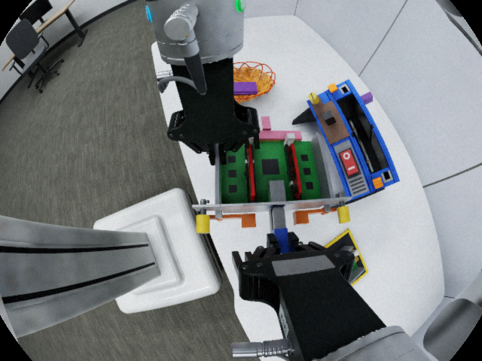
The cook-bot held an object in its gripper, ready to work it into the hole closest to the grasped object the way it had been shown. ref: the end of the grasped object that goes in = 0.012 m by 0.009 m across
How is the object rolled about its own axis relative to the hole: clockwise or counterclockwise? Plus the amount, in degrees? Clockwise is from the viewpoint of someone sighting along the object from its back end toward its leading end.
Unclear from this view: probably between 29° clockwise and 13° counterclockwise. A closer look or another angle would help.
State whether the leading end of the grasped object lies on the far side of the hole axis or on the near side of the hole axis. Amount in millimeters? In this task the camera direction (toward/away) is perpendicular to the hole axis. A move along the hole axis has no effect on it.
Hard to tell from this view: somewhere between 9.0 mm to the near side and 13.0 mm to the far side. A closer look or another angle would help.
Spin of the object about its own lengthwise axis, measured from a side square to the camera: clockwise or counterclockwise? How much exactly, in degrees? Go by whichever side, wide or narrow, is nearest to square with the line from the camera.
Hard to tell from this view: somewhere between 32° clockwise and 11° counterclockwise. I'd look again from closer, or from another side.
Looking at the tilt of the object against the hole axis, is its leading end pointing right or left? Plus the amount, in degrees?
0°
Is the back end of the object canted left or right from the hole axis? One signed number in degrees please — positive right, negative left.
0
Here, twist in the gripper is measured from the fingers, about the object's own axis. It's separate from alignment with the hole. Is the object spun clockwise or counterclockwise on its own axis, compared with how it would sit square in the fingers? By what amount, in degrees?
Unclear from this view: probably between 30° clockwise and 12° counterclockwise. I'd look again from closer, or from another side.
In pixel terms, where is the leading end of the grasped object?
[277, 207]
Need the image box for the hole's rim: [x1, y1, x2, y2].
[271, 204, 284, 207]
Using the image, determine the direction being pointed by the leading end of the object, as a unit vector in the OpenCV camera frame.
[-0.04, -0.93, 0.37]
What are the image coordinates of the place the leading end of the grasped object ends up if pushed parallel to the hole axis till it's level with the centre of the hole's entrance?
[277, 205]
